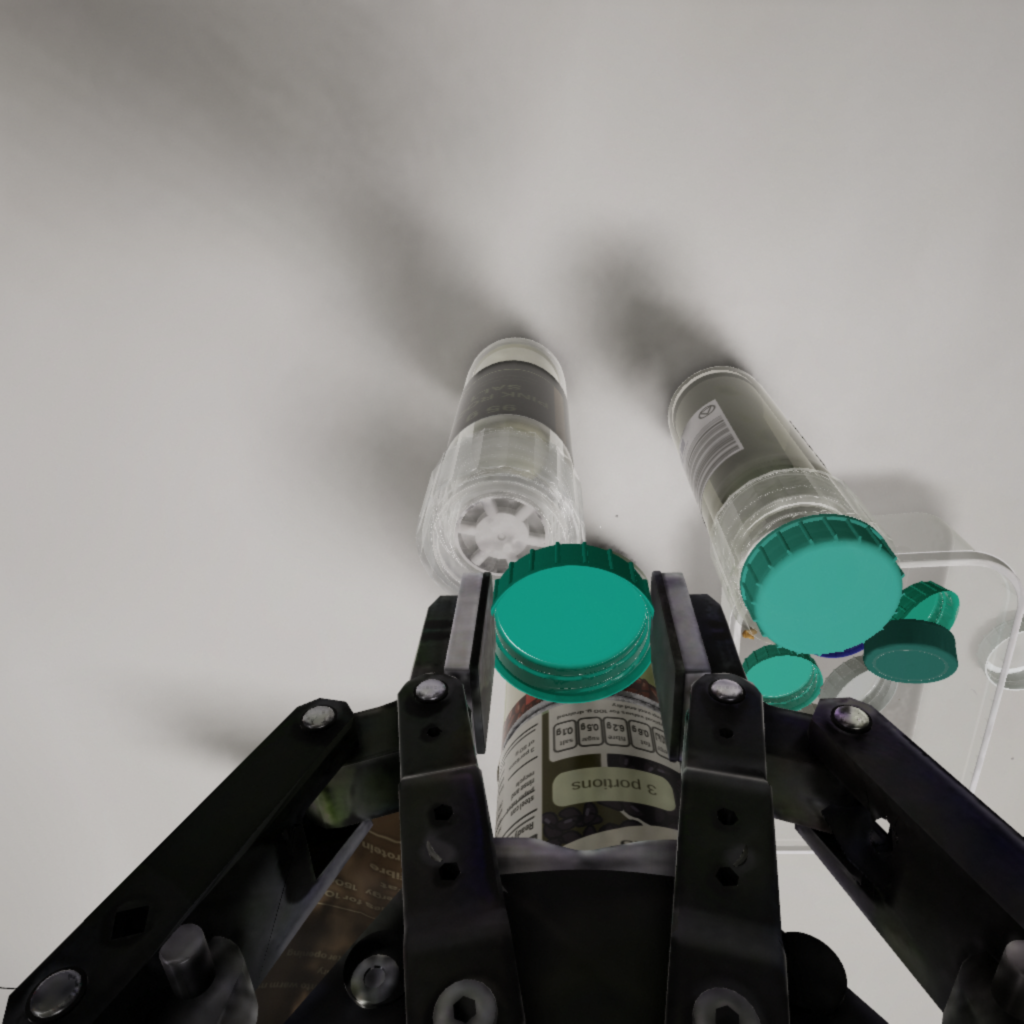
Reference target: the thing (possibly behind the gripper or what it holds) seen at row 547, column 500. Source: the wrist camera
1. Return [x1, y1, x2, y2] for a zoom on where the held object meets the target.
[360, 310, 880, 830]
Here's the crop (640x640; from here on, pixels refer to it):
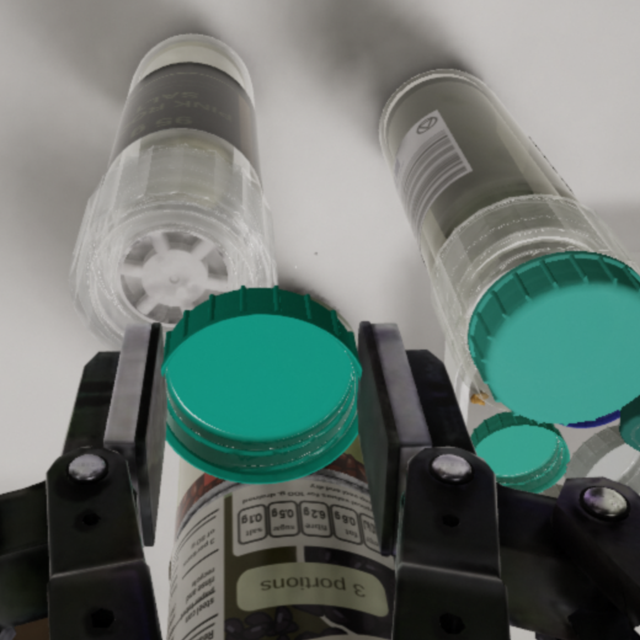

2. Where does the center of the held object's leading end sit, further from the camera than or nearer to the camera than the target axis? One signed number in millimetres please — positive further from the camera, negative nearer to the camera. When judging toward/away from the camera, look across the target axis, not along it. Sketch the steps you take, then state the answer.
Leading end at (258, 365), target at (172, 292)
Gap along the axis ≈ 25.3 mm
Pushed straight on, it lands at (254, 295)
Its miss has a component of 1.6 px further from the camera
Scale that way ≈ 3.83 px/mm
Offset = 1.6 / 3.83 = 0.4 mm
=> +0.4

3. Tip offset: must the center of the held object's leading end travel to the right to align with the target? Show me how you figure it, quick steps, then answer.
Leading end at (258, 365), target at (172, 292)
Gap along the axis ≈ 25.3 mm
Pushed straight on, it lands at (254, 295)
Its miss has a component of 82.0 px to the right
Scale that way ≈ 4.52 px/mm
Offset = 82.0 / 4.52 = 18.1 mm
=> no

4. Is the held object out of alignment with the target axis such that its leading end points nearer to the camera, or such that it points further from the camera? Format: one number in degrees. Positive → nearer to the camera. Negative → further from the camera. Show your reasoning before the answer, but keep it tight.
If it were straight, the held object would be seen about 37° from end-on
It's seen about 38° from end-on
Its rear end leans 38 - 37 = 1° further from the camera, so its leading end points nearer to the camera
=> +1

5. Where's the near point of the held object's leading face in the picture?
(263, 280)

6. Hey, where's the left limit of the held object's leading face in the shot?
(157, 362)

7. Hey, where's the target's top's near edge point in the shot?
(172, 216)

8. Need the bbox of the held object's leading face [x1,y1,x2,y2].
[158, 281, 359, 440]

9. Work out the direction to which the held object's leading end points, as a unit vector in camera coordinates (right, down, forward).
[0.05, -0.51, 0.86]

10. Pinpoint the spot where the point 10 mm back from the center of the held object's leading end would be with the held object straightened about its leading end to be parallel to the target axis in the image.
(260, 397)
